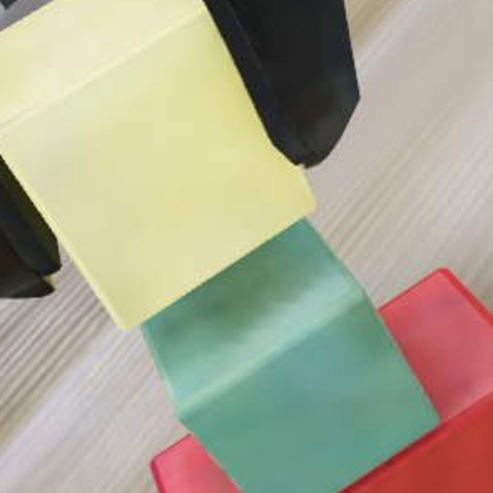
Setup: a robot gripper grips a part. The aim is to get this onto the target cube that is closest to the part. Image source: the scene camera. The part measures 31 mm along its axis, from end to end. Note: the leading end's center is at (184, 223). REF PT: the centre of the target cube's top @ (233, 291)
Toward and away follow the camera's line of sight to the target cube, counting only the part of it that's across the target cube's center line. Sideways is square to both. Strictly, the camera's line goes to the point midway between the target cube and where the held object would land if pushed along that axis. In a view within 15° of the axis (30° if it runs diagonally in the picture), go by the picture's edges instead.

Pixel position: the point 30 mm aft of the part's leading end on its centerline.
(75, 35)

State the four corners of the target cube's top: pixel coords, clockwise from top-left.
(123, 292), (283, 186), (365, 289), (173, 418)

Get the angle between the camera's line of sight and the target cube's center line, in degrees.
52°

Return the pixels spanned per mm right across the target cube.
7.2

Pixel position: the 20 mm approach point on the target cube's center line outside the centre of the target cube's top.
(161, 190)

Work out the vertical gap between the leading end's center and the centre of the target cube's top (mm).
11.7 mm

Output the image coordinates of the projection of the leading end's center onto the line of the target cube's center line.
(193, 234)

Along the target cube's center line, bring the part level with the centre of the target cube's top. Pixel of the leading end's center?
(224, 279)

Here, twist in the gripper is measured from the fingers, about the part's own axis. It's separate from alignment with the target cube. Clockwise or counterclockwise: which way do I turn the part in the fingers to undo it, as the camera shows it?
clockwise

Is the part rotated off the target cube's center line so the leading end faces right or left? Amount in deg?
Left, 5°

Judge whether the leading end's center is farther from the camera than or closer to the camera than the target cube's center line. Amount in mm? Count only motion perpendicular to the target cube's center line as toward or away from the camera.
Farther, 3.4 mm

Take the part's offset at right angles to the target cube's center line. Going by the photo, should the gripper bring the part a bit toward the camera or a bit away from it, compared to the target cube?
A bit toward the camera, 3.4 mm.

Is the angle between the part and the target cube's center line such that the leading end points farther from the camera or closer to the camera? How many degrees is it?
Closer, 1°

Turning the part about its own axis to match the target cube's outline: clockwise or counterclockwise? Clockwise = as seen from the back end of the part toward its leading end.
Clockwise

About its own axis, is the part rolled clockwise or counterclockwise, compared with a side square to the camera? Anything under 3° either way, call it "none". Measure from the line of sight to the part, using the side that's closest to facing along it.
Counterclockwise
